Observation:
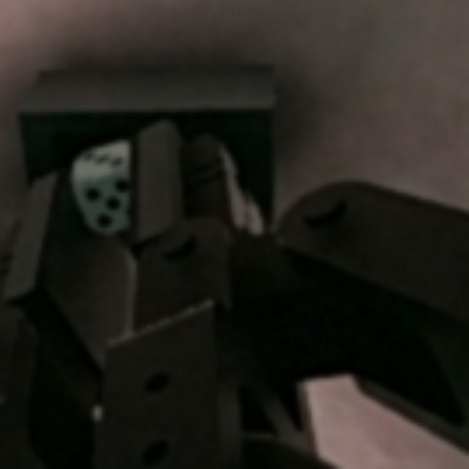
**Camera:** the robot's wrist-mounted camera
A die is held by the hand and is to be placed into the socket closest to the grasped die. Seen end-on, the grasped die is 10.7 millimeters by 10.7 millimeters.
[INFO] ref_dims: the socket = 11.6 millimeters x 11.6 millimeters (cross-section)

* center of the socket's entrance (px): x=95, y=168
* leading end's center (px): x=115, y=171
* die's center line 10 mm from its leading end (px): x=113, y=201
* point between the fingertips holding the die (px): x=128, y=216
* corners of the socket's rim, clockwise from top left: x=58, y=137, x=125, y=136, x=131, y=197, x=65, y=198
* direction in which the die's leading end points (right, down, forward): [0.01, -0.52, 0.85]
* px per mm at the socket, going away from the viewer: 5.1
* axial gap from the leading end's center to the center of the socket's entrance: 3.9 mm
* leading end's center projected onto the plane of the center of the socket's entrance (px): x=118, y=161

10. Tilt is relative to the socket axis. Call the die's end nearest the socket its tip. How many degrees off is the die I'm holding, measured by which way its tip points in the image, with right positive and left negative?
-6°

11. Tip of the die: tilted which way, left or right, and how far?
6° to the left

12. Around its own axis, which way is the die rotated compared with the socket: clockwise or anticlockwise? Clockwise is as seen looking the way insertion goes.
anticlockwise

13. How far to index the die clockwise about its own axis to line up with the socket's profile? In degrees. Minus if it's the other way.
15

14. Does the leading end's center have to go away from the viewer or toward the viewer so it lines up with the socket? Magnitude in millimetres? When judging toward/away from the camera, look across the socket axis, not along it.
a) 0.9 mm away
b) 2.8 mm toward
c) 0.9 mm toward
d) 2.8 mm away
d

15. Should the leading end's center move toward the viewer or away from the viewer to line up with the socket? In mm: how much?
2.8 mm away

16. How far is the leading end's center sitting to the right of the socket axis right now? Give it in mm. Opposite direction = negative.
3.4

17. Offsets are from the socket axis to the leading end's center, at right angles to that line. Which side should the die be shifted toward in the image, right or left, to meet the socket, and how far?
Left, 3.4 mm

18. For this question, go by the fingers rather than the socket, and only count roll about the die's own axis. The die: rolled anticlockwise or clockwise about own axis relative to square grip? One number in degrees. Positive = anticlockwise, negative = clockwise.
-8
